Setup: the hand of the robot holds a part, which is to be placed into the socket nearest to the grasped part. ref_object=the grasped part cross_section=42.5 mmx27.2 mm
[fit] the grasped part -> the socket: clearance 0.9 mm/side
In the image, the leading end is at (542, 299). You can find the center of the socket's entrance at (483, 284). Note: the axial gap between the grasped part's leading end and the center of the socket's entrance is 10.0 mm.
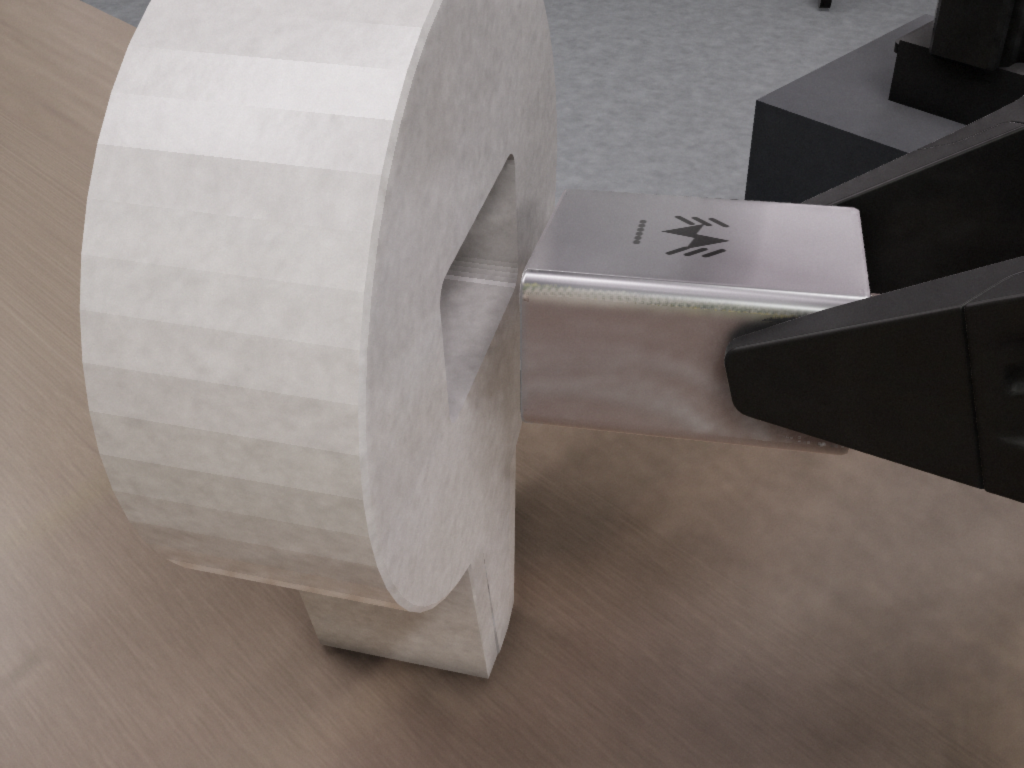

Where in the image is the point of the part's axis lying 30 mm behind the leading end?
(719, 314)

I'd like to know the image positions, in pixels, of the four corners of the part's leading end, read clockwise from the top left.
(564, 182), (563, 317), (517, 430), (516, 276)

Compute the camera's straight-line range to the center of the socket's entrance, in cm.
19.8 cm

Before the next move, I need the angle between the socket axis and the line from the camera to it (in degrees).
76°

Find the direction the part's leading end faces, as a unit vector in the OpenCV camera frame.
[-0.98, -0.10, 0.19]

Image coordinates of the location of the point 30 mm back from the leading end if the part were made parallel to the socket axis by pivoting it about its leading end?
(718, 322)

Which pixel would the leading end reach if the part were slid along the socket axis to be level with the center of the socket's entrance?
(486, 292)

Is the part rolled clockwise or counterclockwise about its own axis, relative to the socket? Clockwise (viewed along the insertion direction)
clockwise

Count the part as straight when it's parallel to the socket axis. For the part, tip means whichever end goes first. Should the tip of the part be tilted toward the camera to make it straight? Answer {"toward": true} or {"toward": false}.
{"toward": false}

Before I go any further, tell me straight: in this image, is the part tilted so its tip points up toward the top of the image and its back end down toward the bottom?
No

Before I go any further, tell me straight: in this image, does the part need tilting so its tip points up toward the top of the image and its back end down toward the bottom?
Yes

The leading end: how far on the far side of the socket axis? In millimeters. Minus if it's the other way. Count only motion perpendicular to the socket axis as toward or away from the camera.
3.0

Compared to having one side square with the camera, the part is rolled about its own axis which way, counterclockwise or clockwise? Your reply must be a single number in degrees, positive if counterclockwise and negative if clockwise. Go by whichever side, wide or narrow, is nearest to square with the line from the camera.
26
